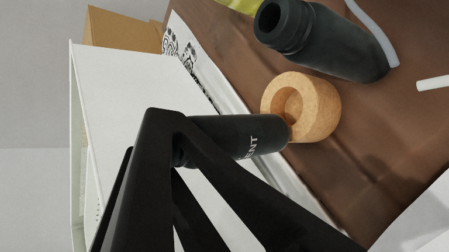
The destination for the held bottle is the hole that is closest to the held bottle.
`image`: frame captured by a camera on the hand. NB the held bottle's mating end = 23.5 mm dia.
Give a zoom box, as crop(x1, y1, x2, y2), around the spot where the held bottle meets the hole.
crop(190, 40, 340, 190)
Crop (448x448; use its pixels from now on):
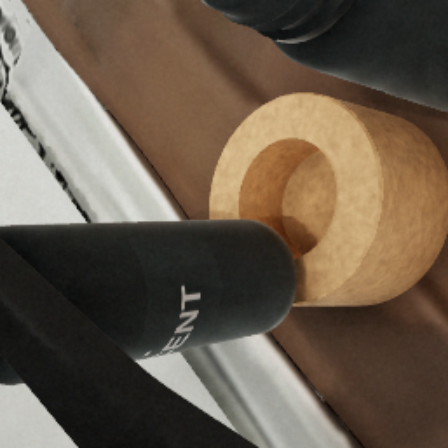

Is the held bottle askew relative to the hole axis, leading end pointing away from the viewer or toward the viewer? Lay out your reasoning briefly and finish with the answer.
If it were straight, the held bottle would be seen about 41° from end-on
It's seen about 36° from end-on
Its back end leans 41 - 36 = 5° toward the viewer, so its leading end points away from the viewer
Answer: away

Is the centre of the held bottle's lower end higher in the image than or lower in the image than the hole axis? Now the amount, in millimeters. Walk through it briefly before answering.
Leading end at [250, 276], hole at [284, 199]
Gap along the axis ≈ 5.0 mm
Pushed straight in, it lands at [267, 277]
Its miss has a component of 78.8 px toward the bottom of the picture
Scale that way ≈ 4.85 px/mm
Offset = 78.8 / 4.85 = 16.2 mm
Answer: lower, 16.2 mm

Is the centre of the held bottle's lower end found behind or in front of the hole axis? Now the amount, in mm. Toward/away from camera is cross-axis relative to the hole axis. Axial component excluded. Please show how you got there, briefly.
Leading end at [250, 276], hole at [284, 199]
Gap along the axis ≈ 5.0 mm
Pushed straight in, it lands at [267, 277]
Its miss has a component of 10.2 px away from the viewer
Scale that way ≈ 3.83 px/mm
Offset = 10.2 / 3.83 = 2.7 mm
Answer: behind, 2.7 mm

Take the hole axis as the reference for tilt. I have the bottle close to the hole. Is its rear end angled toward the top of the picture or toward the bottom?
Bottom
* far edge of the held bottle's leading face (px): [206, 271]
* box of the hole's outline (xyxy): [238, 138, 336, 260]
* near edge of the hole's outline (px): [336, 200]
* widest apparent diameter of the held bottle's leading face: 114 px
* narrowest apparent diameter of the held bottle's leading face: 94 px
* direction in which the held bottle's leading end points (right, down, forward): [0.73, -0.05, 0.68]
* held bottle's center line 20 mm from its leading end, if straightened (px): [178, 274]
